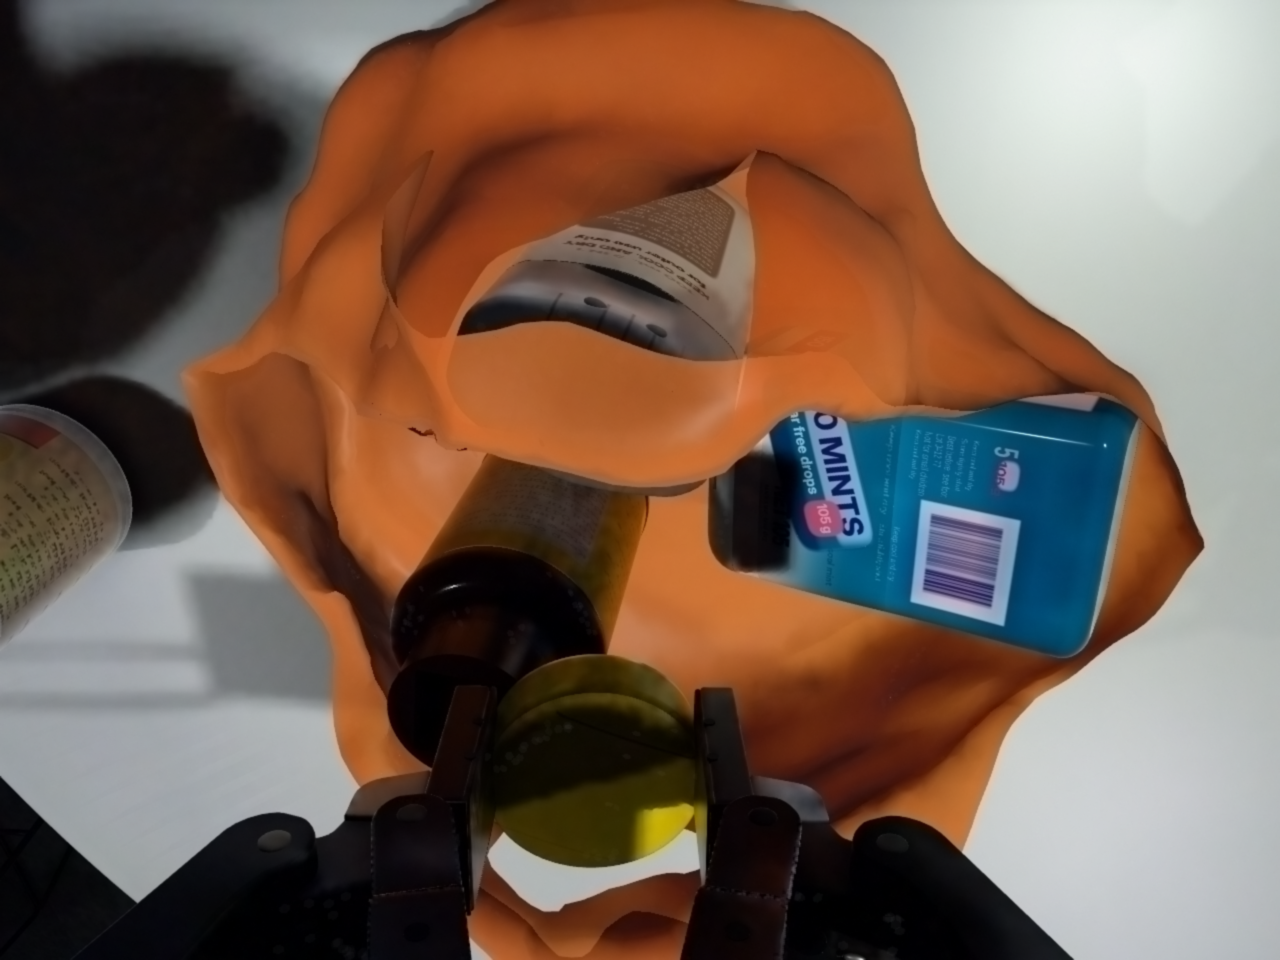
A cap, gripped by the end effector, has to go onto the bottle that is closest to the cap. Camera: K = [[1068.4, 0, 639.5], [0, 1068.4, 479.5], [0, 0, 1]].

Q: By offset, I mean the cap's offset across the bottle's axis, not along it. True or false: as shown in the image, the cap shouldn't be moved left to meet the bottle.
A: False

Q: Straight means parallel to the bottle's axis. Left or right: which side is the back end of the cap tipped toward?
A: Right

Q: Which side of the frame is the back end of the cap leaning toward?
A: Right

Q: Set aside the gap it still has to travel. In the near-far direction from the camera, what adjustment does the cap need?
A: Move it farther from the camera.

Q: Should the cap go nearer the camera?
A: No
